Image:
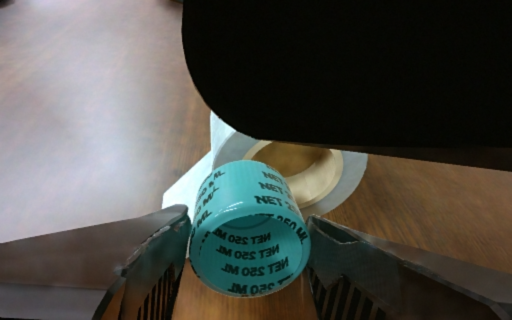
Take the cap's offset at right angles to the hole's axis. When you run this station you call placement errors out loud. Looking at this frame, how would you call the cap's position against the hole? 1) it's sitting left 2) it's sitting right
1
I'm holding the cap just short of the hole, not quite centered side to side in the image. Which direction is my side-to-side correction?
Rightward.
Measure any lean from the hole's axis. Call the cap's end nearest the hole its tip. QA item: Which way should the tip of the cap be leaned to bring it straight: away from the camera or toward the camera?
The tip should be leaned 12° toward the camera.
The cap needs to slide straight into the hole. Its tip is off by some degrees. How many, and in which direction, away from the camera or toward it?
12 degrees, away from the camera.
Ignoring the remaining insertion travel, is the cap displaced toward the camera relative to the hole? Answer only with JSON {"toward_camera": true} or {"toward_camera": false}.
{"toward_camera": true}
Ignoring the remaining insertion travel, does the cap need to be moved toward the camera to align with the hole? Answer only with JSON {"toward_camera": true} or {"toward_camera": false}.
{"toward_camera": false}
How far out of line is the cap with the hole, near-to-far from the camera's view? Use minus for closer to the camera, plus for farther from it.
-5.1 mm
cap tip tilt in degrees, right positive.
-2
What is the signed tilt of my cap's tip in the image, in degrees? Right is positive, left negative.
-2°
